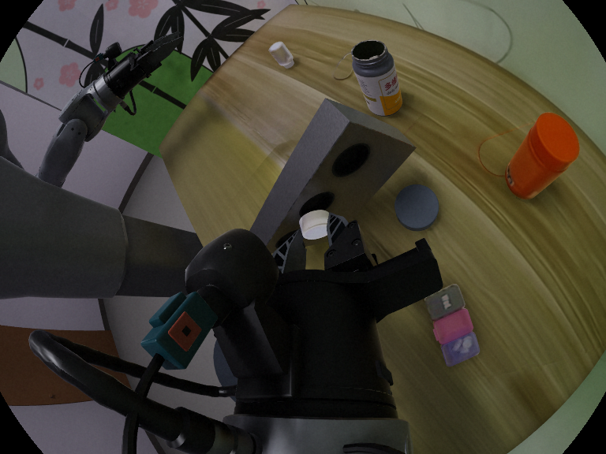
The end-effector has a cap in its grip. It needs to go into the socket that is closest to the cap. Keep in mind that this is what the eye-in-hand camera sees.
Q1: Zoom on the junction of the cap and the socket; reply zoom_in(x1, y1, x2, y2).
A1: zoom_in(270, 130, 370, 230)
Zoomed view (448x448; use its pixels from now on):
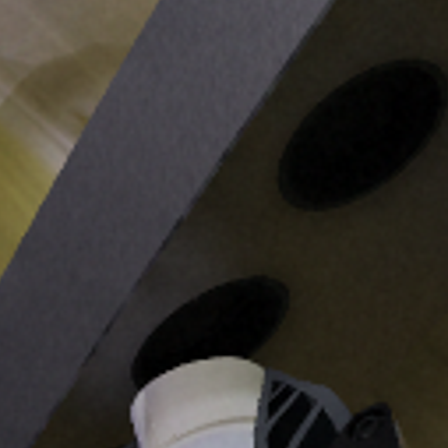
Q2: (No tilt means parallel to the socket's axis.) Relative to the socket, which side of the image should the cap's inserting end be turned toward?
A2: Left
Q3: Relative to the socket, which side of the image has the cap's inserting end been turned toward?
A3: Right
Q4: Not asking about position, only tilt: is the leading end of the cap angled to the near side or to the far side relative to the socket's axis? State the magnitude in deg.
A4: 5° to the far side
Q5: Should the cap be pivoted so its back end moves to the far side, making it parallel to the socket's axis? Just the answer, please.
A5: Yes
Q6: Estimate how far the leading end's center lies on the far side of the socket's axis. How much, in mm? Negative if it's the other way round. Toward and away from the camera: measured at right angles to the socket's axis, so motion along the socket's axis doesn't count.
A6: 7.6
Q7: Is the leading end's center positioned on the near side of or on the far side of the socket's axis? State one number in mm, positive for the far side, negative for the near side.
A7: 7.6
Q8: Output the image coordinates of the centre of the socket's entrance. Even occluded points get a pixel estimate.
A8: (212, 338)
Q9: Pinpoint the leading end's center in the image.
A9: (198, 395)
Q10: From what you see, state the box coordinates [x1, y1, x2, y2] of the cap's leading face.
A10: [130, 354, 265, 431]
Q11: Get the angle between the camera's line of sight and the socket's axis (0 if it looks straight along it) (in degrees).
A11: 63
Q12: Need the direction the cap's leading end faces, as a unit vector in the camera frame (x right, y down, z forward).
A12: [-0.24, -0.86, 0.46]
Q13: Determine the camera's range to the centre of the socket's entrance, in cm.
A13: 20.3 cm
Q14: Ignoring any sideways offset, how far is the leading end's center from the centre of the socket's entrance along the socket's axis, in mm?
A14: 5.1 mm
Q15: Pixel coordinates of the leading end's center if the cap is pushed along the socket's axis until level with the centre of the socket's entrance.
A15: (186, 374)
